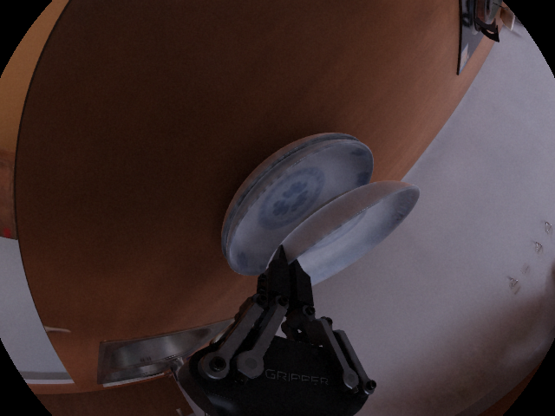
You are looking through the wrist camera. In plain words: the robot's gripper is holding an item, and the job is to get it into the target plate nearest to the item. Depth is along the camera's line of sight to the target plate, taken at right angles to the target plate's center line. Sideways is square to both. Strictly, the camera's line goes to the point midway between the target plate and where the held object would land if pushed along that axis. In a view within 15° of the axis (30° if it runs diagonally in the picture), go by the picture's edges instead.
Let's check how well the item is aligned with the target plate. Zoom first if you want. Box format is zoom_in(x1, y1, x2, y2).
zoom_in(170, 40, 500, 370)
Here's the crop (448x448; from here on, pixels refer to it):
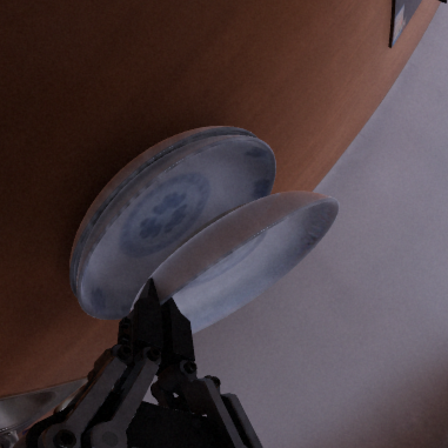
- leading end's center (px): (217, 251)
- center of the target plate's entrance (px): (191, 245)
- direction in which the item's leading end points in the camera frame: [-0.43, -0.75, 0.51]
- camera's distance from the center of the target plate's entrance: 23.7 cm
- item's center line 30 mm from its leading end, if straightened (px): (240, 276)
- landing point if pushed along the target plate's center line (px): (207, 240)
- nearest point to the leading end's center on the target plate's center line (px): (201, 257)
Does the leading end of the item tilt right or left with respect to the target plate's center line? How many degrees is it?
right, 7.7 deg
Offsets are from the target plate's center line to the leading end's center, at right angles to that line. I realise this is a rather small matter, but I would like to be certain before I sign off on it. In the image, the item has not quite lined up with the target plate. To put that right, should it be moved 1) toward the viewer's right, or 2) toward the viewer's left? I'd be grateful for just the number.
2
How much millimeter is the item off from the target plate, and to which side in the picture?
12.9 mm to the right
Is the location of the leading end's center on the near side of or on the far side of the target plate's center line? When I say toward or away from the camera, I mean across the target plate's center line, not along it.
far side
